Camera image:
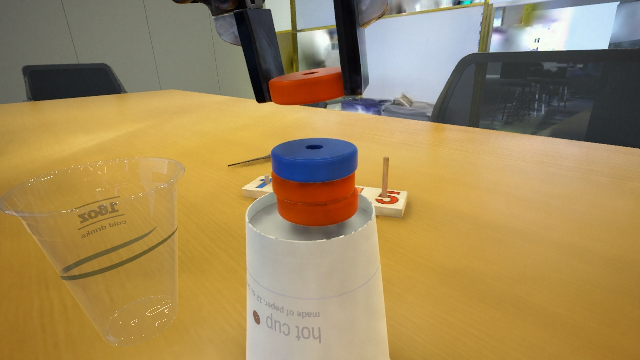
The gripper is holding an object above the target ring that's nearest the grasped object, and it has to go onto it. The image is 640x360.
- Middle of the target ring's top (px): (314,146)
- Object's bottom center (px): (313,96)
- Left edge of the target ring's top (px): (270,148)
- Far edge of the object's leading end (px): (313,90)
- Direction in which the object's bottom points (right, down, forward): [0.15, 0.91, 0.40]
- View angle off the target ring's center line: 75°
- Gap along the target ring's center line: 19.8 mm
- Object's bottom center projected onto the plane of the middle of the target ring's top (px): (315,139)
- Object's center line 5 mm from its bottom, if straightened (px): (313,84)
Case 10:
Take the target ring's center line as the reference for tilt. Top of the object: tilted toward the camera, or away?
Toward
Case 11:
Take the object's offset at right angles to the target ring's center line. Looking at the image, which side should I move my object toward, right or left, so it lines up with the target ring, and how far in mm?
Left, 0.8 mm
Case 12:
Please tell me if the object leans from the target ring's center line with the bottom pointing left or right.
Right
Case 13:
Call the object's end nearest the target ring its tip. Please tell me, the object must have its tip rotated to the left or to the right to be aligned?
To the left.
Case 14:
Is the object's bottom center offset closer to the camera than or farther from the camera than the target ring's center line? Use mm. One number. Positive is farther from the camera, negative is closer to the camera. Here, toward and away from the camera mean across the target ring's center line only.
13.4
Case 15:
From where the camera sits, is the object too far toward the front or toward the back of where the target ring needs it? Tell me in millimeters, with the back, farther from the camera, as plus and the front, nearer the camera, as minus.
+13.4 mm
